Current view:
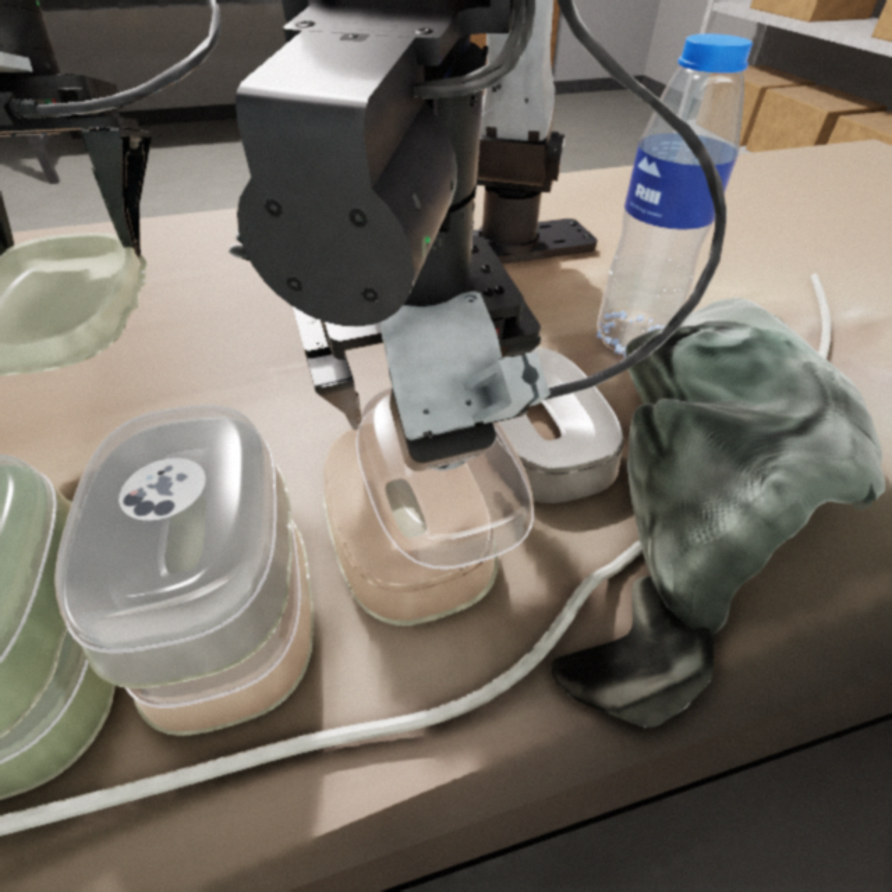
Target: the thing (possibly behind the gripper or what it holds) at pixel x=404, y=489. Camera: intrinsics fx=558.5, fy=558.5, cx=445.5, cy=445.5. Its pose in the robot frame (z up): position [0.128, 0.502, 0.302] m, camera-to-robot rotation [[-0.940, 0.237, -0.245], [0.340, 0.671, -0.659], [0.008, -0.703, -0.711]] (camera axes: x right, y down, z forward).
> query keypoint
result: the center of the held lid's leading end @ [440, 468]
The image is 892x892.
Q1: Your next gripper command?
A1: Swing the held lid's back end 4 degrees away from the camera, pivoting on its lower end. Move the held lid 23.3 mm left and 7.5 mm toward the camera. Then slide it straight on.
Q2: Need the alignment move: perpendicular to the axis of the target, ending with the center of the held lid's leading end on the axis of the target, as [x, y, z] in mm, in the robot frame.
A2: [24.5, 0.4, 0.0]
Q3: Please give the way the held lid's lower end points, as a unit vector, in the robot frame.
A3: [-0.01, -0.06, -1.00]
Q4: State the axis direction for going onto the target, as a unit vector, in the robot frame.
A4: [0.00, 0.00, -1.00]
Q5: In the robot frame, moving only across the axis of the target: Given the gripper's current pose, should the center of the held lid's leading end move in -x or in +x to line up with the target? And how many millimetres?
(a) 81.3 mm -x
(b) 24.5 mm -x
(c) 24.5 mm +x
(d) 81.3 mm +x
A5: c
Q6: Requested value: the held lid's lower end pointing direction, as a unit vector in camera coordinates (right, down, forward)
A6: [-0.02, 0.66, 0.75]
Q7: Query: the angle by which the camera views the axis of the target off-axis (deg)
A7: 40
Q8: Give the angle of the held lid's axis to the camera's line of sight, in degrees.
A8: 39
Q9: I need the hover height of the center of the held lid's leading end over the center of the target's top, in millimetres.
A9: 9.6
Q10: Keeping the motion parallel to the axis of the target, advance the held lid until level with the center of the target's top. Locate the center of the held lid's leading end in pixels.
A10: [440, 479]
